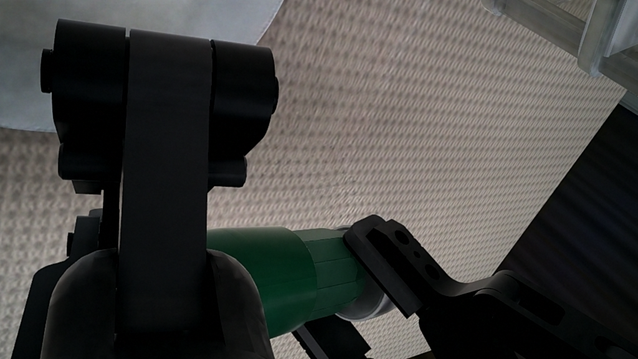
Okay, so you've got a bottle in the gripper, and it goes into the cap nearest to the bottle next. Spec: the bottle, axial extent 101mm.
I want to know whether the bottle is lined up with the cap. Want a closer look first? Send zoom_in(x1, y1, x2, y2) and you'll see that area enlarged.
zoom_in(230, 169, 420, 359)
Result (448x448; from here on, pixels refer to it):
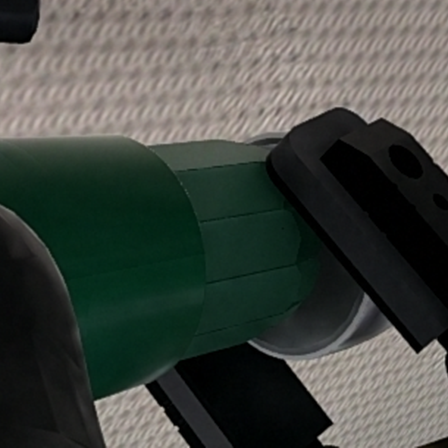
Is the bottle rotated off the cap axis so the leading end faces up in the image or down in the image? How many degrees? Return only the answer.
0°
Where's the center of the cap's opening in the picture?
[280, 246]
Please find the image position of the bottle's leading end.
[252, 234]
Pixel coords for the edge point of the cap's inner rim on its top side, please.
[260, 145]
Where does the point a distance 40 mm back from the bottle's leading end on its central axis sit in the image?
[71, 266]
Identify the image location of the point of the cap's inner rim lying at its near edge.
[361, 230]
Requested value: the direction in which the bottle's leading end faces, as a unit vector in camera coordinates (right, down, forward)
[0.67, 0.00, 0.74]
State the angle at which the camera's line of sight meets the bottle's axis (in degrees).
41°
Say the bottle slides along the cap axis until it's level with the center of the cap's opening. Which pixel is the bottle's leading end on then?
[277, 229]
